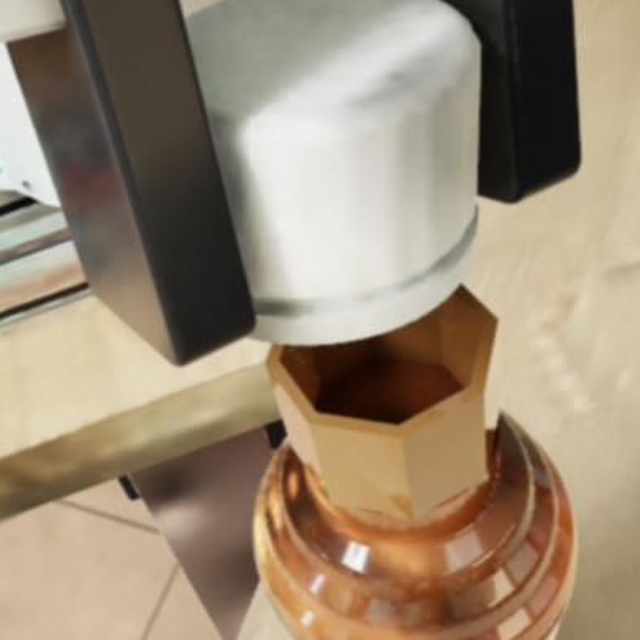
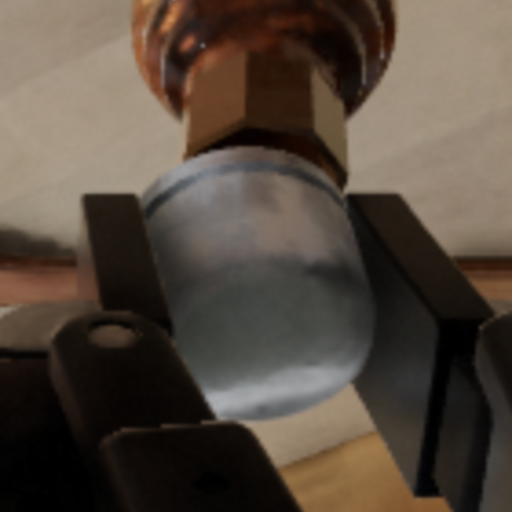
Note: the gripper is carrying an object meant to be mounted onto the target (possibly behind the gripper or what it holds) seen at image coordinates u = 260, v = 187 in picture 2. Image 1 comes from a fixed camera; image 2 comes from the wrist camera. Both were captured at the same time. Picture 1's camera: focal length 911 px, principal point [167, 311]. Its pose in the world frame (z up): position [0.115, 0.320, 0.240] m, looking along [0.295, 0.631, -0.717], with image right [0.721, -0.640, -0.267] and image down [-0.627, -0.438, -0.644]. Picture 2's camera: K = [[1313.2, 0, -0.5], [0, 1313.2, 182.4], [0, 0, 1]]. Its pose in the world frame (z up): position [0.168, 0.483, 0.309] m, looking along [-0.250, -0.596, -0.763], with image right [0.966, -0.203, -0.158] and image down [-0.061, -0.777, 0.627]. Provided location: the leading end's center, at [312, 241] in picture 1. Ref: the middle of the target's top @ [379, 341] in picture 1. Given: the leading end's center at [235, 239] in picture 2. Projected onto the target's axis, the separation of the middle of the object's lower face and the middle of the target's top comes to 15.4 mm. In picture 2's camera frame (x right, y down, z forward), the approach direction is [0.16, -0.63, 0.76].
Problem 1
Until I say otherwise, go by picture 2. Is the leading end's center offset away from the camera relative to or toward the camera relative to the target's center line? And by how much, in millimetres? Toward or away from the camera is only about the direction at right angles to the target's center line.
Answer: toward, 4 mm
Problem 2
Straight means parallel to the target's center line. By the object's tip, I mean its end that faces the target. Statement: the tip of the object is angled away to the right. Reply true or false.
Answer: false
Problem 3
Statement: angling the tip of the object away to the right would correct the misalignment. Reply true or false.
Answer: true
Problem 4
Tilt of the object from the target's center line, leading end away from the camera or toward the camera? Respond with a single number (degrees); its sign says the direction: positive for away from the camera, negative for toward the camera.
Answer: 2
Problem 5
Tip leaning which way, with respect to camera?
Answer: Away from the camera.
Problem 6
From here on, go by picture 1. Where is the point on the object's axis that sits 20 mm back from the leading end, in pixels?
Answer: [300, 42]
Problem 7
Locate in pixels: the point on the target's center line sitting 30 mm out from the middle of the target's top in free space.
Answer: [342, 113]
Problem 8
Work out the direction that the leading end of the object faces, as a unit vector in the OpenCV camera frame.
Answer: [0.15, 0.75, 0.64]
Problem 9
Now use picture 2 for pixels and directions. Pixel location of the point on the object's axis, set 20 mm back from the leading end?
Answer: [261, 345]
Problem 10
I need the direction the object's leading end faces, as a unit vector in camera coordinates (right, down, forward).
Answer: [-0.01, -0.59, 0.81]
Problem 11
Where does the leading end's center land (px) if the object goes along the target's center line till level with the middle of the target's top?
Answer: [237, 166]
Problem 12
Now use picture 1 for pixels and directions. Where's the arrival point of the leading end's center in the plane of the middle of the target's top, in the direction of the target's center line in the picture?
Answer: [334, 341]
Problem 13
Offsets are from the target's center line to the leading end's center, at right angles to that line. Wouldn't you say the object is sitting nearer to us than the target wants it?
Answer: No
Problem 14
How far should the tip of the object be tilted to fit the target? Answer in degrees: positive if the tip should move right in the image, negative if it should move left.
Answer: +7°
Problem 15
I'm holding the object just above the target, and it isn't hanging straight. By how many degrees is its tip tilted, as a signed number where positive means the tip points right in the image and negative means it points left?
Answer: -7°
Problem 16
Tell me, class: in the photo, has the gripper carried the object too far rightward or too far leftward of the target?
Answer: It has carried it too far leftward.
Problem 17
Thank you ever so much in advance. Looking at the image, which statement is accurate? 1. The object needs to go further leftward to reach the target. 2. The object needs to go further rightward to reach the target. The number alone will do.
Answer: 2
